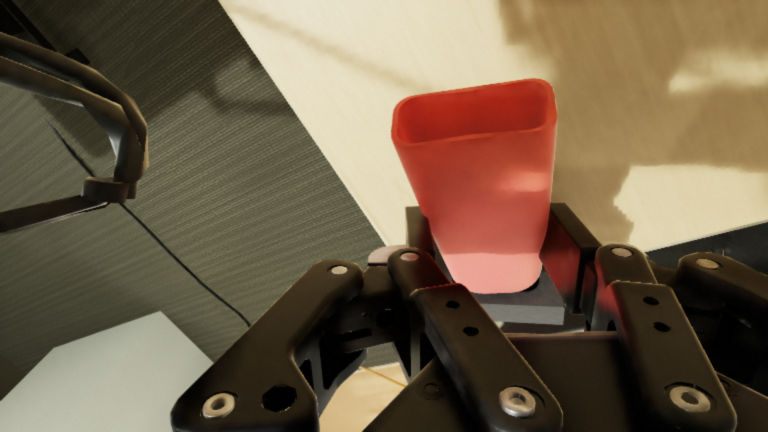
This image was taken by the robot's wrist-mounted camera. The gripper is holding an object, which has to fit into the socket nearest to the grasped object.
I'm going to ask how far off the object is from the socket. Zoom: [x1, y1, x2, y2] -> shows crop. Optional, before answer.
[380, 112, 700, 432]
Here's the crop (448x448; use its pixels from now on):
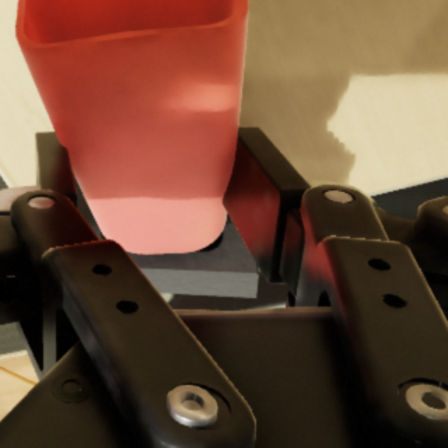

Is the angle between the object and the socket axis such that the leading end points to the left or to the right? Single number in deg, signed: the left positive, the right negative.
0.4

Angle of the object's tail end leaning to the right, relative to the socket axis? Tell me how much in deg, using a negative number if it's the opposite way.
0.4

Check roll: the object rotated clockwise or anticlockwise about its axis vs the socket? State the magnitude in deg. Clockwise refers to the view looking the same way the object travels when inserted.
4.7° anticlockwise

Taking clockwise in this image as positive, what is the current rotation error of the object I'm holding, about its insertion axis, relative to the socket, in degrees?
-4.7°

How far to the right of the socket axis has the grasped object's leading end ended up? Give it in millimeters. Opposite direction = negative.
0

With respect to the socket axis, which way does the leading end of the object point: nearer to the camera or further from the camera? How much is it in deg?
0.6° further

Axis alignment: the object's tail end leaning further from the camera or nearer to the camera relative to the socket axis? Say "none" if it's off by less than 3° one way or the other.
none

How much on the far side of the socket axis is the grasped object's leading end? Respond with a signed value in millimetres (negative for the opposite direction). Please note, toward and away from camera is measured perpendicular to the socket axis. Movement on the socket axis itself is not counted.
-5
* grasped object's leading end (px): (164, 233)
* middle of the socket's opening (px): (160, 221)
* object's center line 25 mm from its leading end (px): (158, 196)
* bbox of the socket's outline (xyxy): [100, 194, 223, 251]
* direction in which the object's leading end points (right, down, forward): [0.26, 0.52, 0.81]
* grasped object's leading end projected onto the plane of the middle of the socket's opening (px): (164, 236)
